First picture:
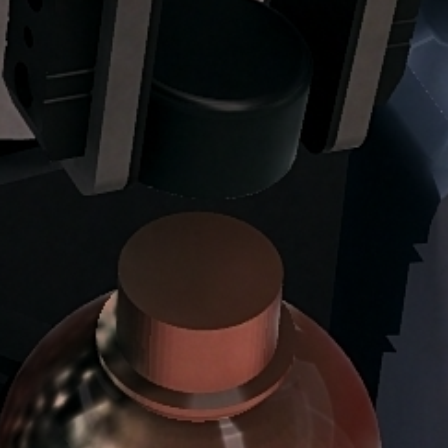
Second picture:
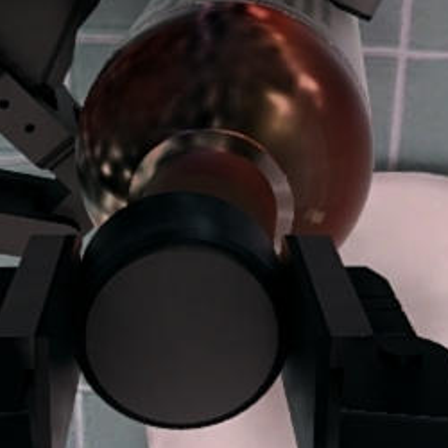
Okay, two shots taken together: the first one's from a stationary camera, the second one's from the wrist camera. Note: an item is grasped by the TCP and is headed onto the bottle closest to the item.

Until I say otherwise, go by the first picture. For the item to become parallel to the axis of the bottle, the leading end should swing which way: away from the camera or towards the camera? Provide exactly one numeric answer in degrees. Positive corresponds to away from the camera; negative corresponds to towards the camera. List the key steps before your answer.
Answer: Leading end at [192, 132]
10 mm back along its center line: [203, 78]
If it were straight, that would be at [195, 81]
The difference has a component of 4.0 px away from the camera
At about 4.66 px/mm, that's 4.0 / 4.66 = 0.9 mm
Its tail end leans asin(0.9 / 10) = 5° that way, so its leading end points towards the camera
Answer: 5
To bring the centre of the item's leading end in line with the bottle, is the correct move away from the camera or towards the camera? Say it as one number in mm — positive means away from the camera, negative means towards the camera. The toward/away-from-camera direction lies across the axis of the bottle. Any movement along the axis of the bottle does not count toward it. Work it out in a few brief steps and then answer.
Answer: The first picture: leading end at [192, 132], bottle at [200, 269]
The second picture: leading end at [179, 286], bottle at [201, 242]
Let g be the gap along the axis, d the offset away from the first picture's camera, and s the offset to the right in the first picture
s ≈ -2.4 mm
In the first picture it looks 19.8 mm out along the axis: 0.7 g + 0.72 d = 19.8
In the second picture it looks 7.2 mm out along the axis: 0.42 g - 0.88 d + 0.22 s = 7.2
Solving: g = 25.0 mm, d = 3.2 mm
Answer: -3.2
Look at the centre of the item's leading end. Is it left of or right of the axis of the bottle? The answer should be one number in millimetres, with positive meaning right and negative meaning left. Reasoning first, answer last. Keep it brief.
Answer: Leading end at [192, 132], bottle at [200, 269]
Gap along the axis ≈ 25.0 mm
Pushed straight on, it lands at [186, 253]
Its miss has a component of 15.7 px left
Scale that way ≈ 6.61 px/mm
Offset = 15.7 / 6.61 = 2.4 mm
Answer: -2.4
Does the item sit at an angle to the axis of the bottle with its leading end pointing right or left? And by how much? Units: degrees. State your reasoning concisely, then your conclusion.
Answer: Leading end at [192, 132]
10 mm back along its center line: [203, 78]
If it were straight, that would be at [195, 81]
The difference has a component of 7.9 px right
At about 7.01 px/mm, that's 7.9 / 7.01 = 1.1 mm
Its tail end leans asin(1.1 / 10) = 6° that way, so its leading end points left
Answer: 6 deg left
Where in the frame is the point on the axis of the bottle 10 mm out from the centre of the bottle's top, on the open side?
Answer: [203, 222]
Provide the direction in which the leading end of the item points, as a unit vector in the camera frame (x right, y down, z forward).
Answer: [-0.20, 0.74, 0.64]
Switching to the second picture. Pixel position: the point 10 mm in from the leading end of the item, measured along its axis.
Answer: [181, 316]
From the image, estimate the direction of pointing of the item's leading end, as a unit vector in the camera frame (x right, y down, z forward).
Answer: [-0.02, -0.31, 0.95]
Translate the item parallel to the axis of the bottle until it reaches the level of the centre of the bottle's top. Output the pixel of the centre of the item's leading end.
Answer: [197, 220]
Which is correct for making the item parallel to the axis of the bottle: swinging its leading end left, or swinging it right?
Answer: right
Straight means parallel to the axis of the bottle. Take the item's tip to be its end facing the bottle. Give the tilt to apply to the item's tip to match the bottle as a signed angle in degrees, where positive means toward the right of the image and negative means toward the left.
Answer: +7°
